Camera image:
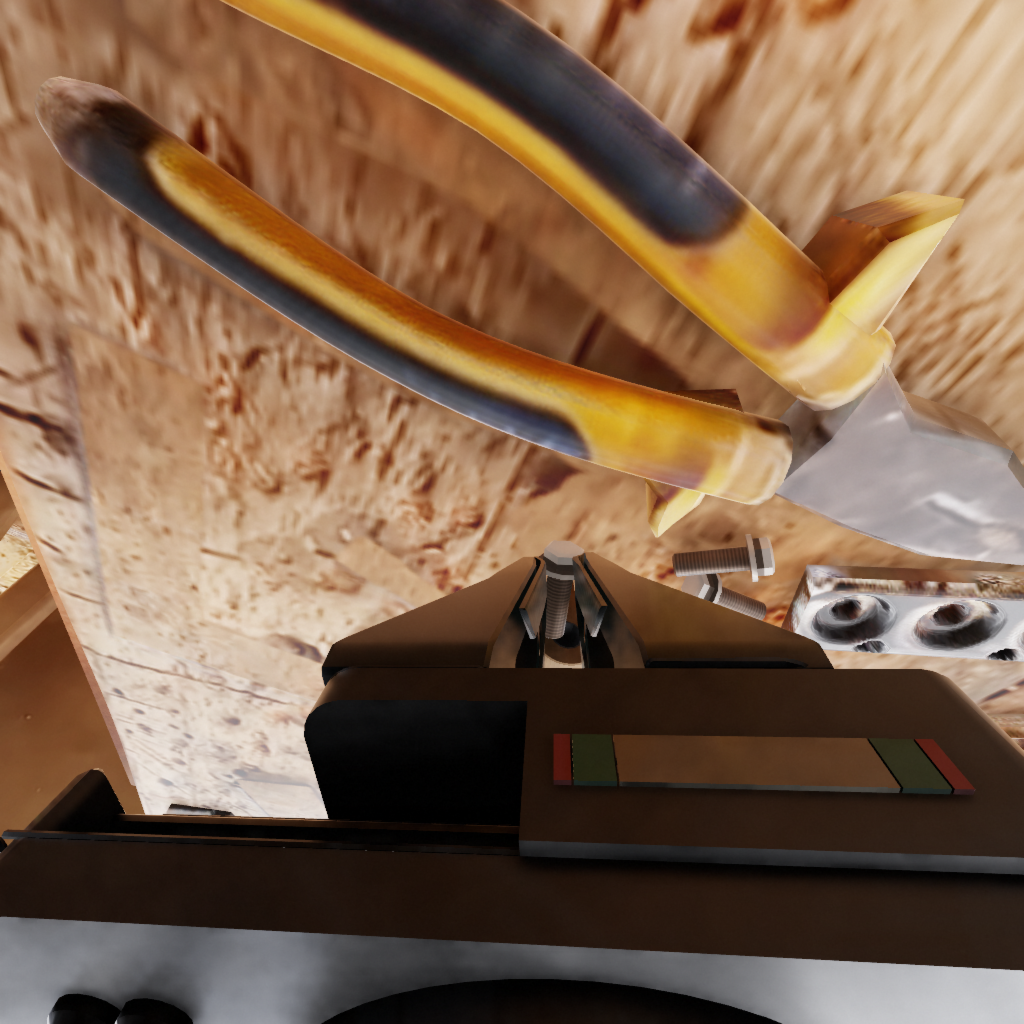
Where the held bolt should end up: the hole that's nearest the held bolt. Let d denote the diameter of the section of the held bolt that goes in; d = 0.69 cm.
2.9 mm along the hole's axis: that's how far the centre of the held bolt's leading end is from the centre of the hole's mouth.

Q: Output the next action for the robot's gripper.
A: Swing the held bolt's rear end 5° to the right and 18° nearer to the camera, pivoting on its leading end. Move the held bolt 4.4 mm to the right and 3.2 mm further from the camera. Then push it straight in.
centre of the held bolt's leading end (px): [551, 633]
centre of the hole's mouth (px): [567, 634]
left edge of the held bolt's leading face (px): [539, 630]
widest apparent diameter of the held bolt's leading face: 25 px
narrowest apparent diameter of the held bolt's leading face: 14 px
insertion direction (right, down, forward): [-0.10, 0.75, 0.65]
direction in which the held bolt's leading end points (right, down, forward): [-0.10, 0.92, 0.37]
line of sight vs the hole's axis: 38°
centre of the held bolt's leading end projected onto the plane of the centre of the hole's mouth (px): [549, 639]
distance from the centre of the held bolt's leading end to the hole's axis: 5.4 mm
